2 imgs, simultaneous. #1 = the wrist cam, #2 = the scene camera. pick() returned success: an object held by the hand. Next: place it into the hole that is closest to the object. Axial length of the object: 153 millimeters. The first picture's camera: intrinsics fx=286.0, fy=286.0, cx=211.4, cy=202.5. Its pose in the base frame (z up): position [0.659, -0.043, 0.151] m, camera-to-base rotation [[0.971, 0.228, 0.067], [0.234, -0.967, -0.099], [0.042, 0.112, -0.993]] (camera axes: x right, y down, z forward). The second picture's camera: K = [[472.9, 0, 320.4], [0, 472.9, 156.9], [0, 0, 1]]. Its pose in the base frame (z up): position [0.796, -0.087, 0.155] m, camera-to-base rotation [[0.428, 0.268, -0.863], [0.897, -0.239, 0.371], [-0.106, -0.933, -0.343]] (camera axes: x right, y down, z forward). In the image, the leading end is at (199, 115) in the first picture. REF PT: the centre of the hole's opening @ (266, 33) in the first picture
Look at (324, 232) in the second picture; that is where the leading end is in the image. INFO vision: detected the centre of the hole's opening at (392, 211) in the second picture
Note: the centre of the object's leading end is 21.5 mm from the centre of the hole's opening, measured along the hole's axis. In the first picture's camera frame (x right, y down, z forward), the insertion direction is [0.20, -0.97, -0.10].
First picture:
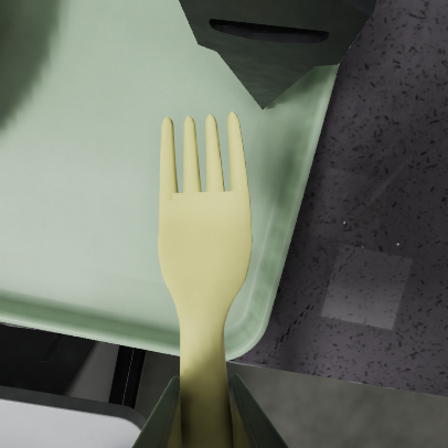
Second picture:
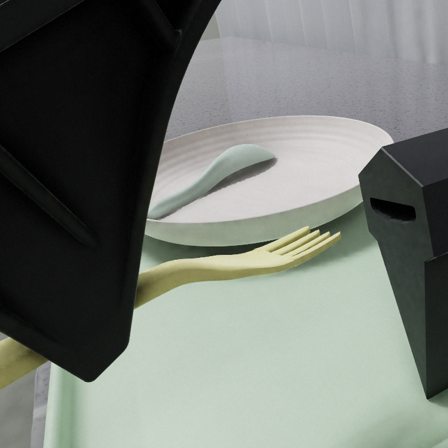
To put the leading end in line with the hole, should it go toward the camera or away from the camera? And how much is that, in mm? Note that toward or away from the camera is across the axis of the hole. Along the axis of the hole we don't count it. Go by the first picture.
Toward, 6.0 mm
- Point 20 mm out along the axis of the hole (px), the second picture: (343, 229)
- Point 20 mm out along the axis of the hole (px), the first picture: (249, 115)
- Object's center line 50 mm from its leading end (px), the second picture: (202, 299)

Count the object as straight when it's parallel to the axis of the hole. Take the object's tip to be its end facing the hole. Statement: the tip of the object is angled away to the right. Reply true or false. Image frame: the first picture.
false

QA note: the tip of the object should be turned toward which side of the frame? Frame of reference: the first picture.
Right
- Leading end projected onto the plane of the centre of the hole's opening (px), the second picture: (374, 215)
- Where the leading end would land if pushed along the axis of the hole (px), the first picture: (215, 34)
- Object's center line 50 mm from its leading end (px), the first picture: (207, 289)

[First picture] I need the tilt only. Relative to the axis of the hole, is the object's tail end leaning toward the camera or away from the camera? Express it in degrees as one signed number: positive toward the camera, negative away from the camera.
-1.0

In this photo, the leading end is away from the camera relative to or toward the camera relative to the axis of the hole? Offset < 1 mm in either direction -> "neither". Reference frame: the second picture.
Away

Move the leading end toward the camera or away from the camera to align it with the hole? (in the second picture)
Toward
